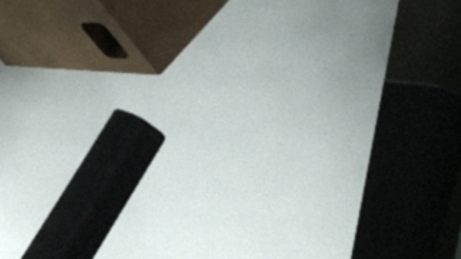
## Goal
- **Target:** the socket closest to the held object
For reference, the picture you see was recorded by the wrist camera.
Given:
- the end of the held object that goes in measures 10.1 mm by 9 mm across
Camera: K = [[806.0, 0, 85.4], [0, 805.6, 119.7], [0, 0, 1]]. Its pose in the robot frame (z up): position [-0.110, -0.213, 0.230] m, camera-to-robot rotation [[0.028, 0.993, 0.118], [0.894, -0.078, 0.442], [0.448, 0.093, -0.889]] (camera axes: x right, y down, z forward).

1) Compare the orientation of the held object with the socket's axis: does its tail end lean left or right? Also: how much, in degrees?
right, 11 deg
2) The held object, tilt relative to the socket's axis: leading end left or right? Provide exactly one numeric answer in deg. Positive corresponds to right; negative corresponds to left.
-11
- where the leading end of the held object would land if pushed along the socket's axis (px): (177, 82)
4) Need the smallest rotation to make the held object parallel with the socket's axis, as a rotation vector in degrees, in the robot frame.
[-3, -3, -14]
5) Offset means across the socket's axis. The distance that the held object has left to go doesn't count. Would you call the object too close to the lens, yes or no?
Yes
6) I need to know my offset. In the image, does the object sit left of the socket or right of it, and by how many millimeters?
Right of it, 16.7 mm
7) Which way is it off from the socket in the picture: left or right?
Right
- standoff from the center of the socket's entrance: 1.09 cm
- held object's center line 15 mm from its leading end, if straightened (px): (91, 177)
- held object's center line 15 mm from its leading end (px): (101, 186)
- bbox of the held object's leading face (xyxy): [116, 106, 167, 136]
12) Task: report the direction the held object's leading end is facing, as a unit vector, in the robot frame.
[-0.81, 0.58, 0.08]
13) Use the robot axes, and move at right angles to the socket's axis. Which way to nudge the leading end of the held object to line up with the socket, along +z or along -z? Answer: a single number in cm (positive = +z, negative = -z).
-1.66
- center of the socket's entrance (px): (104, 40)
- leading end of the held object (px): (141, 121)
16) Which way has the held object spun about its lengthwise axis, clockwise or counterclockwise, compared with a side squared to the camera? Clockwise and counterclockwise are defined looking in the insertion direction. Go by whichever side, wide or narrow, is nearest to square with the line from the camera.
clockwise
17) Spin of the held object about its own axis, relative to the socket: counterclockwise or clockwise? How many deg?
clockwise, 5 deg
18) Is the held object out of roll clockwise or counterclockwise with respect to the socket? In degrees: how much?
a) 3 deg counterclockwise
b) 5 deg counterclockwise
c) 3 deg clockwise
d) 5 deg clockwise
d
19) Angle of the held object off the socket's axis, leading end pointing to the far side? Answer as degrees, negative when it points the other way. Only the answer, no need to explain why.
-10
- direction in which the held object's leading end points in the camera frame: [0.53, -0.84, 0.09]
